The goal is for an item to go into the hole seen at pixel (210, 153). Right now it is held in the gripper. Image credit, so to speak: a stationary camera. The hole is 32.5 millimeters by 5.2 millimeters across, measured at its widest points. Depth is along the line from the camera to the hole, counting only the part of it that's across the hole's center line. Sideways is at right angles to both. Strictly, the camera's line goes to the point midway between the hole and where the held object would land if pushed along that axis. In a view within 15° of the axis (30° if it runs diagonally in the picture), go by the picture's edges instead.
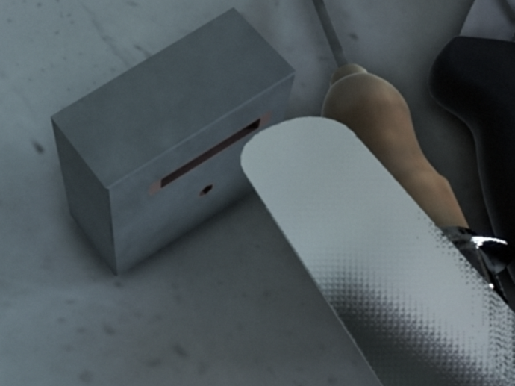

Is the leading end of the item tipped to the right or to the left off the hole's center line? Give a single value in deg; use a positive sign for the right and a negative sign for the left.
4
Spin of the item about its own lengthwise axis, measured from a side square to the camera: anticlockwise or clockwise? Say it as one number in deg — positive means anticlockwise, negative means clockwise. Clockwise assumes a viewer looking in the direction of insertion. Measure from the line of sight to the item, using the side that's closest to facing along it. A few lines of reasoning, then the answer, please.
Across its leading end, its midline runs from (247, 136) to (304, 114)
Square to the camera, that would run from (251, 144) to (302, 106)
So it's rolled about 23° clockwise
=> -23
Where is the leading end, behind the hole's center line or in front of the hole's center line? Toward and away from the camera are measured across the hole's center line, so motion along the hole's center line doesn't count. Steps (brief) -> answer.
Leading end at (276, 125), hole at (210, 153)
Gap along the axis ≈ 7.8 mm
Pushed straight in, it lands at (257, 104)
Its miss has a component of 6.4 px toward the viewer
Scale that way ≈ 1.4 px/mm
Offset = 6.4 / 1.4 = 4.6 mm
=> in front
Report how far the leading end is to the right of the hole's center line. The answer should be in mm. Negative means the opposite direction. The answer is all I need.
17.0
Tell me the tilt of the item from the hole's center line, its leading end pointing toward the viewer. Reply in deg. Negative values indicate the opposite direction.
-24
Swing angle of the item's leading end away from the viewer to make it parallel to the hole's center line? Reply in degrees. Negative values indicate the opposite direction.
-24
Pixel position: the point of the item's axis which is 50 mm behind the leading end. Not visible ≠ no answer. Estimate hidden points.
(381, 260)
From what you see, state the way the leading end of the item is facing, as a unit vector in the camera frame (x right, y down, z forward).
[-0.24, -0.65, 0.72]
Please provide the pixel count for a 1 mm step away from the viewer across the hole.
1.4
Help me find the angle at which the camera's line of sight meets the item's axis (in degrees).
46°
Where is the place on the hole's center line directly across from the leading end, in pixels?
(228, 173)
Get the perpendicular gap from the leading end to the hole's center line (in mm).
17.6 mm
